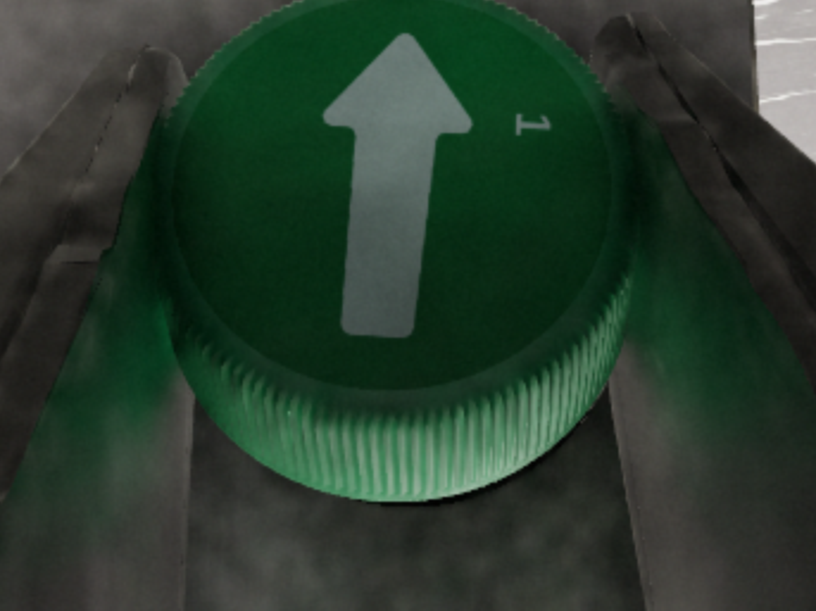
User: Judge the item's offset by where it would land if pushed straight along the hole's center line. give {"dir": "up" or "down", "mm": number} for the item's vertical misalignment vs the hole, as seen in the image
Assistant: {"dir": "down", "mm": 3.2}
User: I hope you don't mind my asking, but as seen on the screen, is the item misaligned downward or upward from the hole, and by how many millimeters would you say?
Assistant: Downward, 3.2 mm
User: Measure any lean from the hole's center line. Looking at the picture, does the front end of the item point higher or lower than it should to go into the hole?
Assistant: lower
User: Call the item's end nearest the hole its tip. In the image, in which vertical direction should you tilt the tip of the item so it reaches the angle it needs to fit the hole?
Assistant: Up
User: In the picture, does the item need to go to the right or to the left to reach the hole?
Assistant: It needs to go to the right.
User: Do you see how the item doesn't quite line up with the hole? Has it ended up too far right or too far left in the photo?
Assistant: It's ended up too far left.
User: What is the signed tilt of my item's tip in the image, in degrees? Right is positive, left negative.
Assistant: 1.7°
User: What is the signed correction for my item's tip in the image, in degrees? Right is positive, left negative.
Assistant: -1.7°
